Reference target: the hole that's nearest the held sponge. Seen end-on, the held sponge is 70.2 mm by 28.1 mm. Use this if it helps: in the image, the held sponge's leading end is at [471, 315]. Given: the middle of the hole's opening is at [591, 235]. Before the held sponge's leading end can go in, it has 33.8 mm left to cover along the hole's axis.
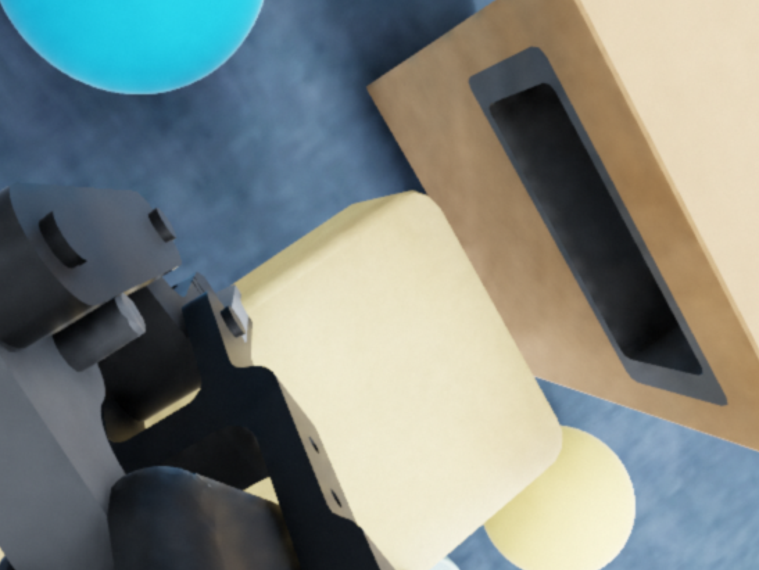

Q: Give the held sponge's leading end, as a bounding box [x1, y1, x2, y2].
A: [377, 189, 570, 435]
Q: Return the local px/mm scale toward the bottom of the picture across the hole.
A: 4.3
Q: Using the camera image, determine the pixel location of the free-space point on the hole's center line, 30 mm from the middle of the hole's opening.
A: [488, 305]
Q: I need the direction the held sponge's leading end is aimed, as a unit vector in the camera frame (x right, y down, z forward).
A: [0.78, -0.56, 0.28]
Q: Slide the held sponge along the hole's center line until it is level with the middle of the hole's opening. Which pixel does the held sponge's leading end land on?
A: [587, 236]
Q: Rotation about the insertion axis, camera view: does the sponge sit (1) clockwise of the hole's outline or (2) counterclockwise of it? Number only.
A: 1
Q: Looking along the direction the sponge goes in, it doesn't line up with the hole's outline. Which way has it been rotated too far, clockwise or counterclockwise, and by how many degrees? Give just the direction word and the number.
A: clockwise 2
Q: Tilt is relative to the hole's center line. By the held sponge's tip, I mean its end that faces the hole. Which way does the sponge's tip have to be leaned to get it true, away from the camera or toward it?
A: Toward
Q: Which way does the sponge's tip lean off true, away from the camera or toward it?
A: Away
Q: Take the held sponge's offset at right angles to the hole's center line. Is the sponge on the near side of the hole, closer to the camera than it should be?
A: No
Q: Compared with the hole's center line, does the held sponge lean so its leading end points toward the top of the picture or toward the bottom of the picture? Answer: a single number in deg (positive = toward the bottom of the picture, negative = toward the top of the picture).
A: -3
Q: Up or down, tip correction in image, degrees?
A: Down 3°
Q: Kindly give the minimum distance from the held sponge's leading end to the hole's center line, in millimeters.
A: 2.4 mm
